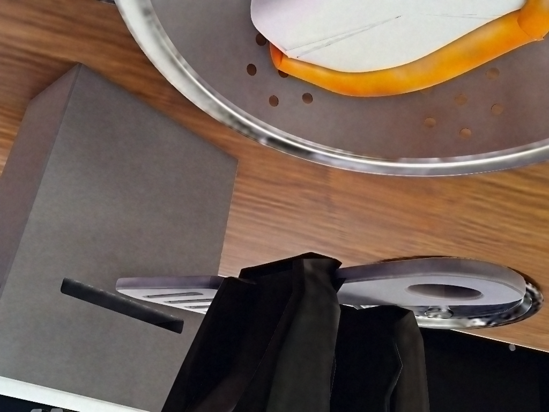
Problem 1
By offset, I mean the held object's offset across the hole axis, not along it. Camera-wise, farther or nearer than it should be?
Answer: Farther
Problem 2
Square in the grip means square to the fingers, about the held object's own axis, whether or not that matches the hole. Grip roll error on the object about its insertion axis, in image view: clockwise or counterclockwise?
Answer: counterclockwise
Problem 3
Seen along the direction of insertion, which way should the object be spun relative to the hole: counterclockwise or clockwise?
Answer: It should be spun clockwise.
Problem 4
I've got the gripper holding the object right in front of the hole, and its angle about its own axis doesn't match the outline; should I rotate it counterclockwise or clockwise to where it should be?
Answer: Rotate it 6° clockwise.
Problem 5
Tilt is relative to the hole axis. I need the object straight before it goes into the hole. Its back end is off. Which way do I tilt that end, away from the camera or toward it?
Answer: Away from the camera.
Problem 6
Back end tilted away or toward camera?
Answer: toward
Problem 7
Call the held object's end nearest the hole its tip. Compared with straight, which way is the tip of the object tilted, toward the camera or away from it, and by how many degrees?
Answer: Away from the camera, 3°
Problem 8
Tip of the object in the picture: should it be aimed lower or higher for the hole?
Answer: lower
